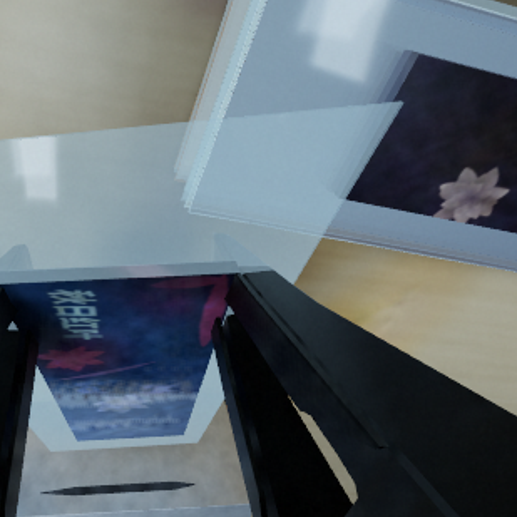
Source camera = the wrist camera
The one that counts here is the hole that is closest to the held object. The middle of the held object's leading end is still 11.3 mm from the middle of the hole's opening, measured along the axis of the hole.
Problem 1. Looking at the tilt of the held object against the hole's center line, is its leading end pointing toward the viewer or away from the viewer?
away
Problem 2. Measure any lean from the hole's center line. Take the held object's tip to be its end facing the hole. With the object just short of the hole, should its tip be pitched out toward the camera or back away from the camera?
Out toward the camera
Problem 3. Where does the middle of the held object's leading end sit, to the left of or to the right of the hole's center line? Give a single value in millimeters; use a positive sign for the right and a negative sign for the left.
+4
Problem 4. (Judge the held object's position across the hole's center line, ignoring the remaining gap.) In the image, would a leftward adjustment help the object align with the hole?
Yes
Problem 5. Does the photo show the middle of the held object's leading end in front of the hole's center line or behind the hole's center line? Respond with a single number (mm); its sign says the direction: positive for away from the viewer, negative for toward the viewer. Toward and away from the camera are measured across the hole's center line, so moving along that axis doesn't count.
+13
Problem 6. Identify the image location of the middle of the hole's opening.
(117, 488)
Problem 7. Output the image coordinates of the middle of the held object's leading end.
(124, 446)
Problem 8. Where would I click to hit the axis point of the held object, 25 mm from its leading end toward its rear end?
(123, 435)
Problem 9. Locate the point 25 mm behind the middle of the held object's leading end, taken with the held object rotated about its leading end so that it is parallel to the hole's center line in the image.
(123, 417)
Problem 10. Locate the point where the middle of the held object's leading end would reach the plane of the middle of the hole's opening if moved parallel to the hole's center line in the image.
(125, 459)
